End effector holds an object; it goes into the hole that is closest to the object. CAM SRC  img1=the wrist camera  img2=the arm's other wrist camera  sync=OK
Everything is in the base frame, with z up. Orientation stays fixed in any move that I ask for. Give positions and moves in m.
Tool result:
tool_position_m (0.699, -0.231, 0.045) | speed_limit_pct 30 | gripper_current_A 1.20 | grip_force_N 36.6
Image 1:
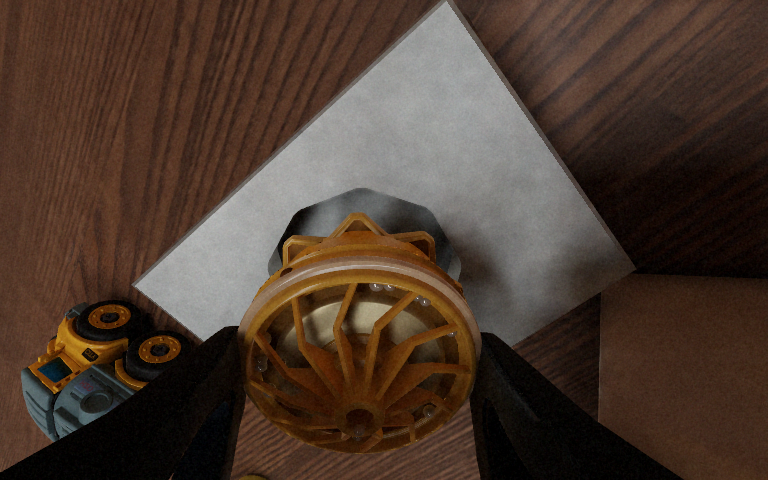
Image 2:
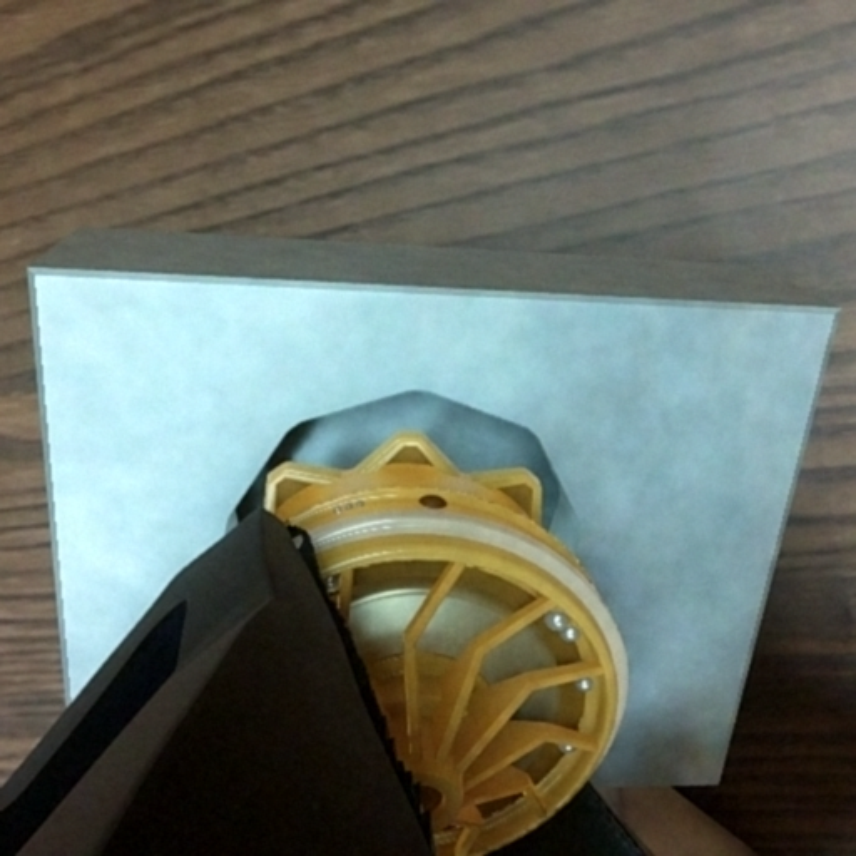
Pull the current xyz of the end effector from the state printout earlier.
(0.699, -0.231, 0.045)
